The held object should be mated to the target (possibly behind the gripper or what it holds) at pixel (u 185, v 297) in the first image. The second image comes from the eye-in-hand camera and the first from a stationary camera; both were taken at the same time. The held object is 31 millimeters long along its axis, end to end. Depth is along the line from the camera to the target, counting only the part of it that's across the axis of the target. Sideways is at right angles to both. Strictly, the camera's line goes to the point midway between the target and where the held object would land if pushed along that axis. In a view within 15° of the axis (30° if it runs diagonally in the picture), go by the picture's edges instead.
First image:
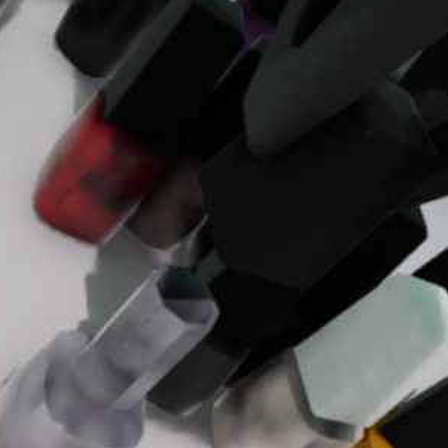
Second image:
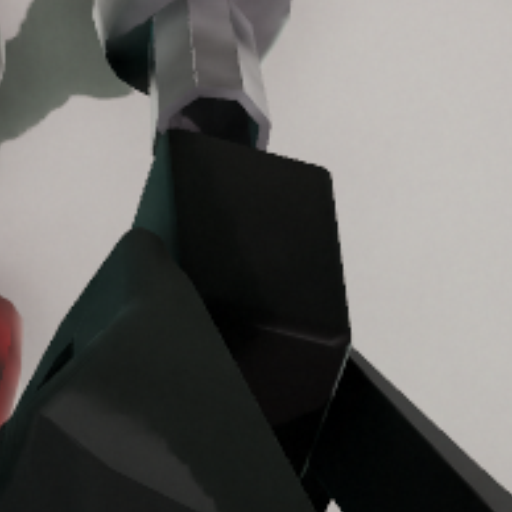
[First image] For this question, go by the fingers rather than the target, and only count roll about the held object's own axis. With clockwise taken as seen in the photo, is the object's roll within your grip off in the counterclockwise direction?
Yes
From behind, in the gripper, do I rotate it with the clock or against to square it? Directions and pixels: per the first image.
with
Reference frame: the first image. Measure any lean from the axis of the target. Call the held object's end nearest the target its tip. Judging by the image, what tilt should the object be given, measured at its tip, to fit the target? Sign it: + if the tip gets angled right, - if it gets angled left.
4.5°
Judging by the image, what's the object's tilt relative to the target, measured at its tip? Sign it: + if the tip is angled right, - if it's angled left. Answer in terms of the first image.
-4.5°
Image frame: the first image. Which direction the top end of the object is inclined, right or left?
It is inclined to the right.
